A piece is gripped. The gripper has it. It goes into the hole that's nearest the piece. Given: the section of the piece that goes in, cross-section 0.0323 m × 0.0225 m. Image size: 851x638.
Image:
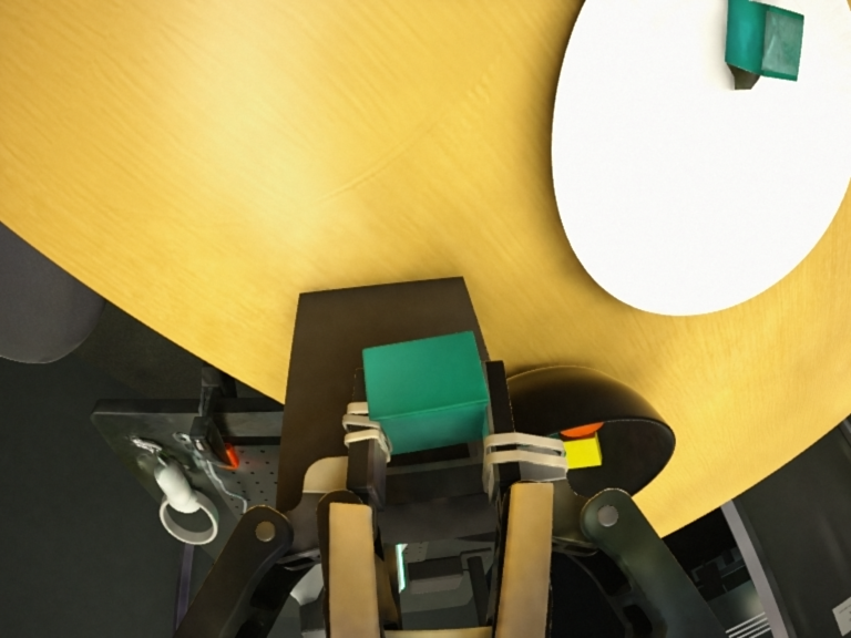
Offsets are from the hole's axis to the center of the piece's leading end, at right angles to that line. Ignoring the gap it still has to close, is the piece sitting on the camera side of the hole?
No
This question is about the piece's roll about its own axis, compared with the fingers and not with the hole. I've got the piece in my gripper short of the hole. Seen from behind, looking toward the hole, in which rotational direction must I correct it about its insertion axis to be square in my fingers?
Clockwise
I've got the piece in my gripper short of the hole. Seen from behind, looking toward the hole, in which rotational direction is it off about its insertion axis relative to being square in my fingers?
Counter-clockwise
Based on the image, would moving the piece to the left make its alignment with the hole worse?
No
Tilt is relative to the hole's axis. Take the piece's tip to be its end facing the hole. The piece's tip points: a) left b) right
b
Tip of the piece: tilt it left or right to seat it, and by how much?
Left by 3.4°
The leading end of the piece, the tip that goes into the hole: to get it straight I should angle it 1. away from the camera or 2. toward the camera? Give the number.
2
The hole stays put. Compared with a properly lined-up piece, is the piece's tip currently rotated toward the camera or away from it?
The tip is rotated 14.8° away from the camera.
